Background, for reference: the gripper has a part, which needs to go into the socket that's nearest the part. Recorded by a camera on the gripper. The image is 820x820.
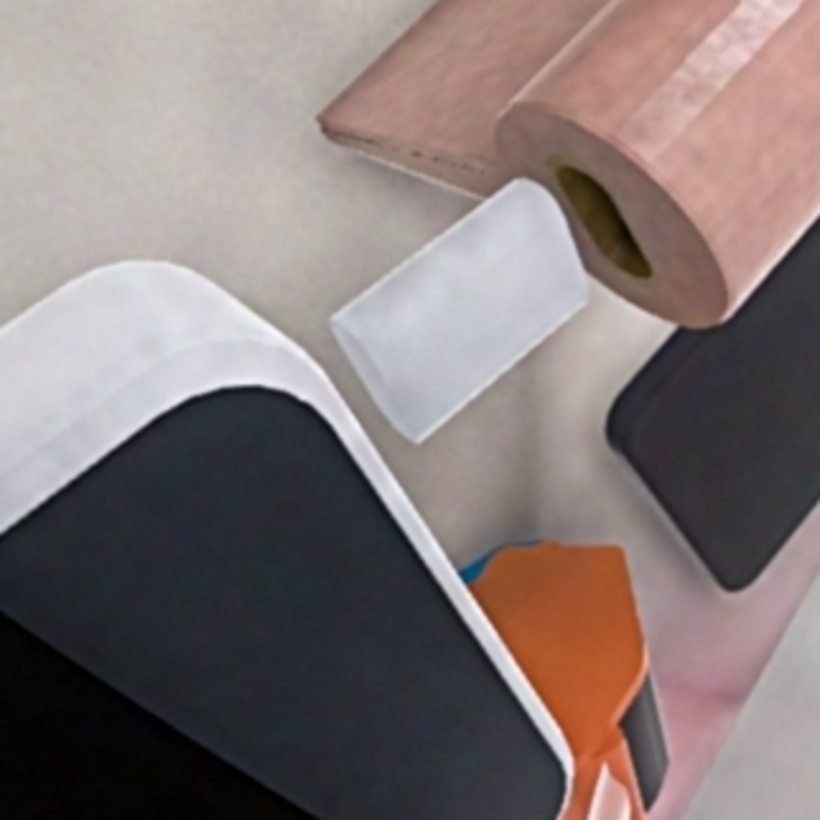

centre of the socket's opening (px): (604, 224)
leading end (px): (552, 241)
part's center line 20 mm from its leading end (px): (390, 373)
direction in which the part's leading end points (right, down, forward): [0.74, -0.61, 0.30]
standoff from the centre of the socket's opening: 4.9 mm
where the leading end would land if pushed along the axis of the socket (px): (586, 206)

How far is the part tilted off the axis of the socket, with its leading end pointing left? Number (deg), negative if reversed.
-7

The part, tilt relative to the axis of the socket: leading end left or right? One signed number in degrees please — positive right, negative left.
+7

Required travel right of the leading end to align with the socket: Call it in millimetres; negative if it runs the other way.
+2.4

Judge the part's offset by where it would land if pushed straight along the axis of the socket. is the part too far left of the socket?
yes

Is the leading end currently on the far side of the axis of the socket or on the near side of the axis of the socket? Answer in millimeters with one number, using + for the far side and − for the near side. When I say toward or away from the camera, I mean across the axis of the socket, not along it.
-0.3

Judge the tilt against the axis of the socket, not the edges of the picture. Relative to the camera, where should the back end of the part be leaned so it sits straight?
Away from the camera

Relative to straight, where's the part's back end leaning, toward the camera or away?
It's leaning toward the camera.
